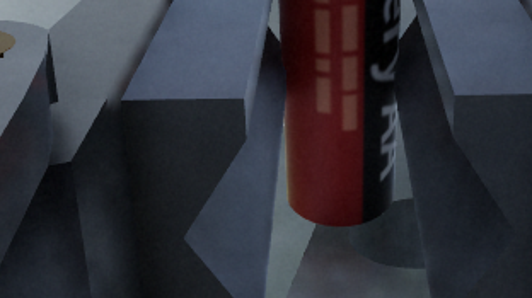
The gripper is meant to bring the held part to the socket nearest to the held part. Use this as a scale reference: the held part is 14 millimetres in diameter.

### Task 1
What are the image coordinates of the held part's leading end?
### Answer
(340, 206)

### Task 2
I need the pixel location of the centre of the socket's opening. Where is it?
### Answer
(422, 230)

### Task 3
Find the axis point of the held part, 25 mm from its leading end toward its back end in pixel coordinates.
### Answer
(339, 29)

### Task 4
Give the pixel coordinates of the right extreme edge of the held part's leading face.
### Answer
(391, 206)

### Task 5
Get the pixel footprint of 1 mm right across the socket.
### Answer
7.9

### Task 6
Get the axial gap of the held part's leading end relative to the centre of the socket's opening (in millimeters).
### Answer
2 mm

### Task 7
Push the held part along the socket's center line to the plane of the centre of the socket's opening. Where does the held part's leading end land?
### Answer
(341, 217)

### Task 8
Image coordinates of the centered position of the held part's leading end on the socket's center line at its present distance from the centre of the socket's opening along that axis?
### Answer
(421, 219)

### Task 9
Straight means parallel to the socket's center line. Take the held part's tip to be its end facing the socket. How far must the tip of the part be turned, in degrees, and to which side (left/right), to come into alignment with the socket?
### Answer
5 degrees, right

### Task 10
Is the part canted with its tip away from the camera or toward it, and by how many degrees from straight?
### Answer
Tip away from the camera, 6°

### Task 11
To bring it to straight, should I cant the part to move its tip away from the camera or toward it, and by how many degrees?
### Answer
Tip toward the camera, 6°

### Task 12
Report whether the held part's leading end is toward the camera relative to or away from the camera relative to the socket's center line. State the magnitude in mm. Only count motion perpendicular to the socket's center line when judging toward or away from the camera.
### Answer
away, 5 mm

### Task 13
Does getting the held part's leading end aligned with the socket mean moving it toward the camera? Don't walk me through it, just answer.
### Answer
yes

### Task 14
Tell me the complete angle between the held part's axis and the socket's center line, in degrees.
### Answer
8°
